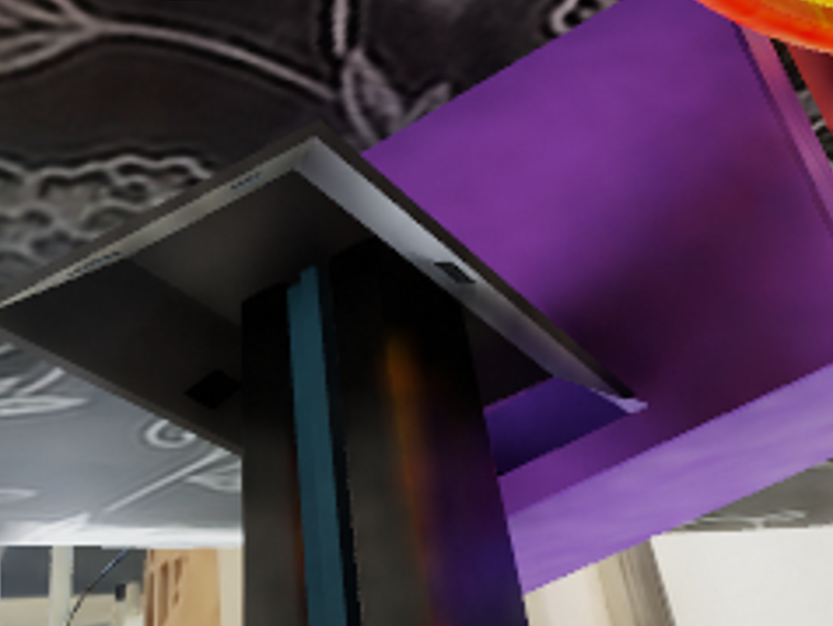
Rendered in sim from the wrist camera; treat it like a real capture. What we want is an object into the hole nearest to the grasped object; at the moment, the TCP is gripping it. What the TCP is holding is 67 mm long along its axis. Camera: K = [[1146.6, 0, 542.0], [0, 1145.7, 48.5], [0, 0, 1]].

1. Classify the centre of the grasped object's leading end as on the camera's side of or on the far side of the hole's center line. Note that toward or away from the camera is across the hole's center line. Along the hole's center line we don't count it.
far side
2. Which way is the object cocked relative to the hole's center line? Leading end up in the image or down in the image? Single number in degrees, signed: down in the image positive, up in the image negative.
4
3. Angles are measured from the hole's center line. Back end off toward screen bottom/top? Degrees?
Toward screen top, 4°
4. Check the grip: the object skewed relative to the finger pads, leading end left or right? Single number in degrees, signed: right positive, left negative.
0
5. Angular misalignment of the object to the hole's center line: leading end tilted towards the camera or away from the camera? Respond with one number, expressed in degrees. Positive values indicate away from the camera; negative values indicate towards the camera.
1
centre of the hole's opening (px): x=503, y=439
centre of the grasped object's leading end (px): x=490, y=428
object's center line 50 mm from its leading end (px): x=247, y=264
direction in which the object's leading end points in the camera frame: [0.46, 0.56, 0.69]
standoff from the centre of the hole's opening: 2 mm
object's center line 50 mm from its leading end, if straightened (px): x=220, y=297
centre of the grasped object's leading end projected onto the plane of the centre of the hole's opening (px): x=496, y=431
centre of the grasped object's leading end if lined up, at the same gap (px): x=496, y=436
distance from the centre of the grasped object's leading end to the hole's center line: 2 mm
